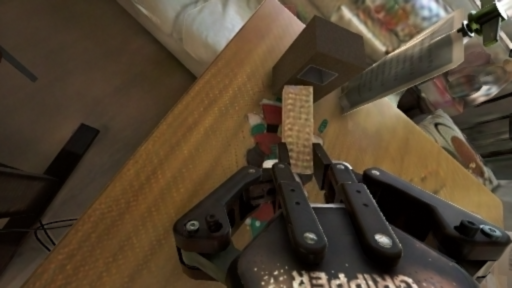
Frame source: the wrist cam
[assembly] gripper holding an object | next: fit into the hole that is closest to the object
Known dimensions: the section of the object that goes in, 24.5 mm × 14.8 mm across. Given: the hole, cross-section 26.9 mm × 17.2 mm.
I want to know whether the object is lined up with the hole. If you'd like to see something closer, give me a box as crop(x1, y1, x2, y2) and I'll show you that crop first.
crop(230, 30, 400, 200)
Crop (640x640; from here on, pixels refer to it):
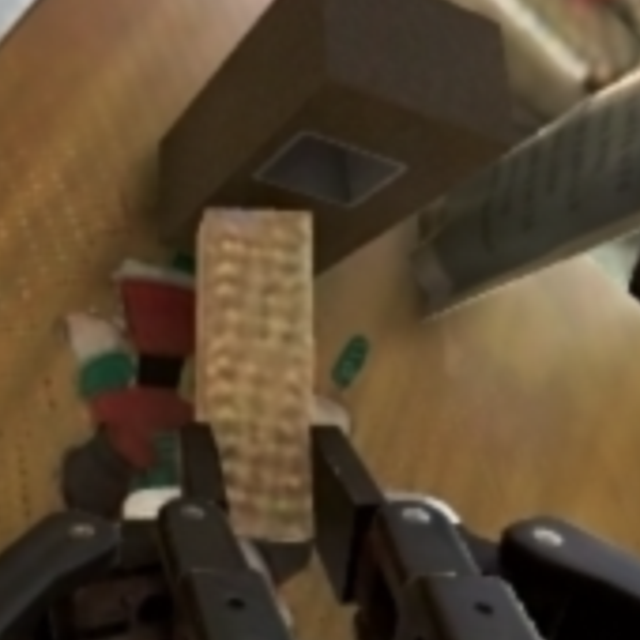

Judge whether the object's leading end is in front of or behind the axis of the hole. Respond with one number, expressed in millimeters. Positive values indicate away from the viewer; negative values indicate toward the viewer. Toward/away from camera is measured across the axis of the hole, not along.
6.4

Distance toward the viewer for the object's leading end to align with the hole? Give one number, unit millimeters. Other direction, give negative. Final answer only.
6.4

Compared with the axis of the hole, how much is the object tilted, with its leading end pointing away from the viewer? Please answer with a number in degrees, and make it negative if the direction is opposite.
-6

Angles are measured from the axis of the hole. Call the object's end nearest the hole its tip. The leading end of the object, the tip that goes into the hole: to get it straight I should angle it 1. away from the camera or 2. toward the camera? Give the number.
1

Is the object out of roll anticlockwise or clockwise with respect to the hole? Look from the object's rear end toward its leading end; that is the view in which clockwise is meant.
anticlockwise

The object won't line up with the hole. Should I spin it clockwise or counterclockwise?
Spin it 23° clockwise.

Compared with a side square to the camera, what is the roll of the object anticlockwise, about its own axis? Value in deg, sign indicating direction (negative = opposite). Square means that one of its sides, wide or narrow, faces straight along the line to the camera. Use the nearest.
-11
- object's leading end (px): [251, 222]
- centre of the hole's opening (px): [329, 172]
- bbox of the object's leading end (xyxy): [196, 207, 311, 237]
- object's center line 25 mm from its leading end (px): [252, 323]
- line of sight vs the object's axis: 65°
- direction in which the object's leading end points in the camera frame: [0.03, -0.98, 0.17]

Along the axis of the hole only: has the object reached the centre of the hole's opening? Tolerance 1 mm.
no
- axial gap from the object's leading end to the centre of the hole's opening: 7.0 mm
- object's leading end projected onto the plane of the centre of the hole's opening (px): [251, 196]
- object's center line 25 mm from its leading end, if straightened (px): [254, 319]
